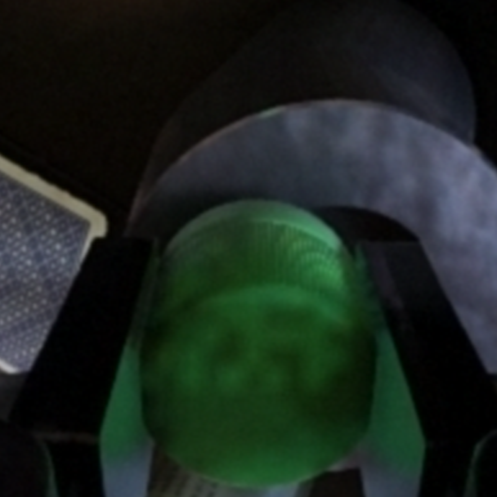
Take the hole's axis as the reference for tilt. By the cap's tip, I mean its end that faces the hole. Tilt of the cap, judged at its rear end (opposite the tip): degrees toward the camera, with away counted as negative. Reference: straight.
2°
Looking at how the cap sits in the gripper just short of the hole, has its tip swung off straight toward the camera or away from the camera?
Its tip has swung 2° away from the camera.
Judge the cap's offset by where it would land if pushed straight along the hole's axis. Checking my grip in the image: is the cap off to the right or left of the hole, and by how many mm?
Left, 9 mm
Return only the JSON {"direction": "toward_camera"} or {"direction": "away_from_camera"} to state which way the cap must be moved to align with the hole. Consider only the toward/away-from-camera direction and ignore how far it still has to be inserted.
{"direction": "away_from_camera"}
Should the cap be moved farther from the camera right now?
Yes
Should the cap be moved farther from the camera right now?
Yes
